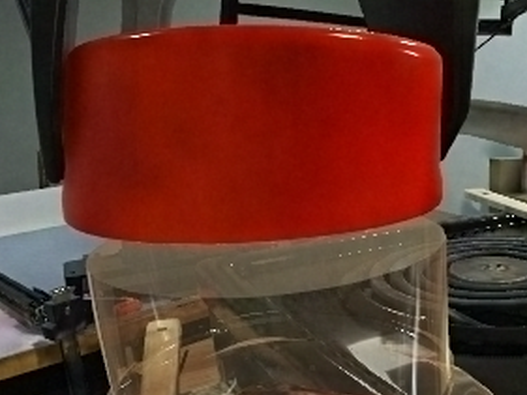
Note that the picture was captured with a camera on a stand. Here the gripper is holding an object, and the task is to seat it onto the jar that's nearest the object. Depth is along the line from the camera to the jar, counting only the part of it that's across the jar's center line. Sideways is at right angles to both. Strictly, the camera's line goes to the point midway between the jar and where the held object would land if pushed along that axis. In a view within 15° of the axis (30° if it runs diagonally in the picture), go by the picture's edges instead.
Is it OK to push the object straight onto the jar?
Not yet. Shift the object 1 mm right and 7 mm towards the camera. Then slide it straight on.
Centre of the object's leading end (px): [252, 199]
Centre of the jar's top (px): [264, 235]
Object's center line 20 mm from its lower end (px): [252, 62]
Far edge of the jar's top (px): [261, 204]
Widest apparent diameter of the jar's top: 363 px
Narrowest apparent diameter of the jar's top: 89 px
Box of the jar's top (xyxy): [84, 203, 446, 295]
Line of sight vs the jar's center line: 77 deg
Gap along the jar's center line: 4 mm
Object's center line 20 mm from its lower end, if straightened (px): [251, 62]
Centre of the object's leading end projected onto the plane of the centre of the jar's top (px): [254, 226]
